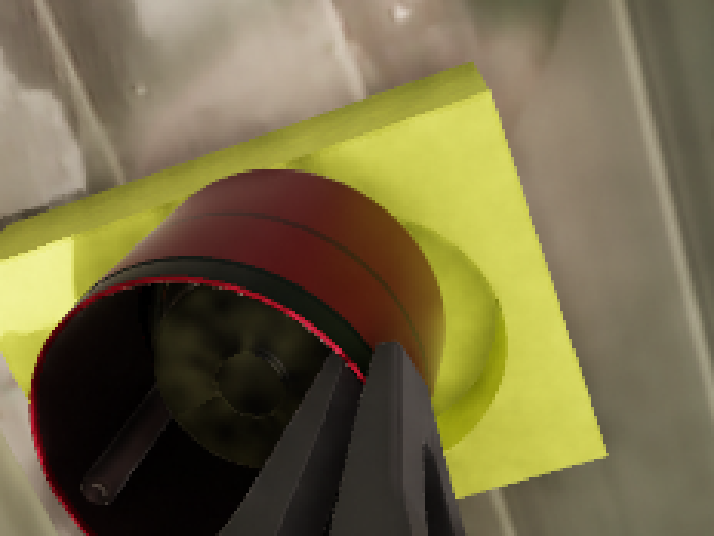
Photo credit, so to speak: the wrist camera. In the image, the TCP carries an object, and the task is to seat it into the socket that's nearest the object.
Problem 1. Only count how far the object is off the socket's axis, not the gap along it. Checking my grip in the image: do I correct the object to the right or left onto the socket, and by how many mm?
Right, 14.6 mm

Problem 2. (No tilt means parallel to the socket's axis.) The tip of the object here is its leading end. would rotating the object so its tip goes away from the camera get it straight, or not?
yes

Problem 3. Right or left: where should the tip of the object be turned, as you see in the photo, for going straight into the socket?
left

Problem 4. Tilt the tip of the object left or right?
Left

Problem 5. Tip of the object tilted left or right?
Right

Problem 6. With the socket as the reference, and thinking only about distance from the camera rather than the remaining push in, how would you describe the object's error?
Closer to the camera than the target

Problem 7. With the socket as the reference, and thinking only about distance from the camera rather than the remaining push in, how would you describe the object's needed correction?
Further from the camera

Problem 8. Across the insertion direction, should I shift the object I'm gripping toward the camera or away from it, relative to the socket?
I should shift it away from the camera.
